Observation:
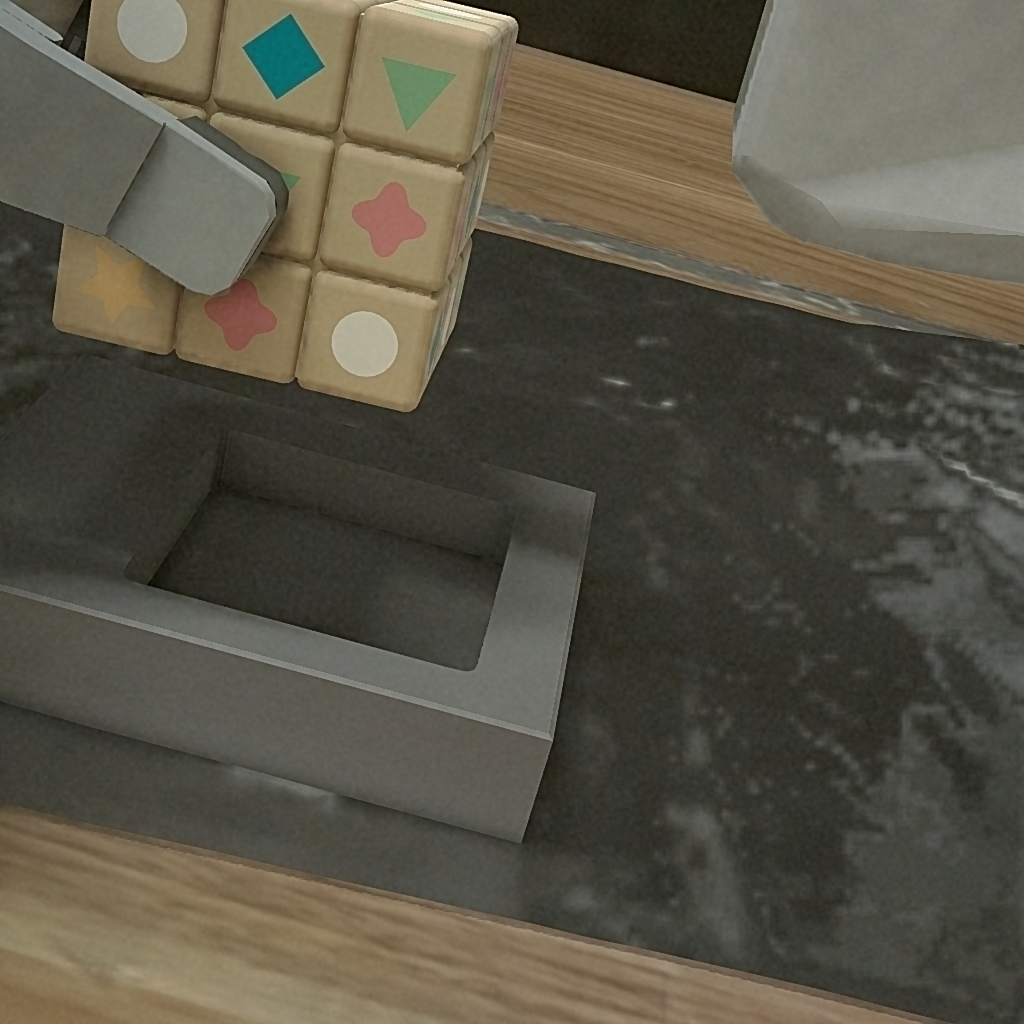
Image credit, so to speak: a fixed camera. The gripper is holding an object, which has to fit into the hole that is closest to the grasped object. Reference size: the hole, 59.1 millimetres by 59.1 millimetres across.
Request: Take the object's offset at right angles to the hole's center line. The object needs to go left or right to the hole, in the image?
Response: Right
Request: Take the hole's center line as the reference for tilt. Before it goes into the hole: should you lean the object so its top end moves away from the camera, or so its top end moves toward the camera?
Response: toward
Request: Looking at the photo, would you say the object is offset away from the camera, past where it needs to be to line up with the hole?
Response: Yes
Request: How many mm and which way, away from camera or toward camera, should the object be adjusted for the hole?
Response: 3 mm toward the camera.
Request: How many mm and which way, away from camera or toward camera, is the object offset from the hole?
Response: 3 mm away from the camera.
